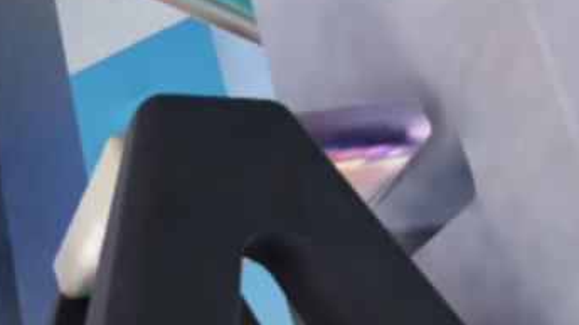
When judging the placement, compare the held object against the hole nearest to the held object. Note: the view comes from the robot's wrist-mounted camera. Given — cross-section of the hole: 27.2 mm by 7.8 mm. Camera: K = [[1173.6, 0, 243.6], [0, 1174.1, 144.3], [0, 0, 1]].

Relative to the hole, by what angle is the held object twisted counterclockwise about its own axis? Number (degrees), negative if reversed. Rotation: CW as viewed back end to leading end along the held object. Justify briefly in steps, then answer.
Across its leading end, its midline runs from (368,158) to (386,194)
Matched to the hole, that would run from (369,156) to (385,195)
So it's rolled about 6° counterclockwise
Answer: 6
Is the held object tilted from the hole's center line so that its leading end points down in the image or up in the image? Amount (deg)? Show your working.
Leading end at (377,175)
30 mm back along its center line: (116,218)
If it were straight, that would be at (102,192)
The difference has a component of 27.2 px down in the image
At about 10.48 px/mm, that's 27.2 / 10.48 = 2.6 mm
Its back end leans asin(2.6 / 30) = 5° that way, so its leading end points up in the image
Answer: up, 5 deg
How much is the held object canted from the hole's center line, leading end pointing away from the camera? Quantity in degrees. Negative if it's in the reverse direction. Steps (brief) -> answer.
If it were straight, the held object would be seen about 62° from end-on
It's seen about 56° from end-on
Its back end leans 62 - 56 = 6° toward the camera, so its leading end points away from the camera
Answer: 6
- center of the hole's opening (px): (408,217)
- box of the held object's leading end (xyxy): [325, 92, 438, 249]
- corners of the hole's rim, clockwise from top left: (456,124), (479,195), (367,296), (350,234)
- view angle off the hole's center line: 61 deg
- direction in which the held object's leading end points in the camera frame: [0.87, -0.12, 0.47]
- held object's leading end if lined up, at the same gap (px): (379,219)
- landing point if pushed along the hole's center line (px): (406,174)
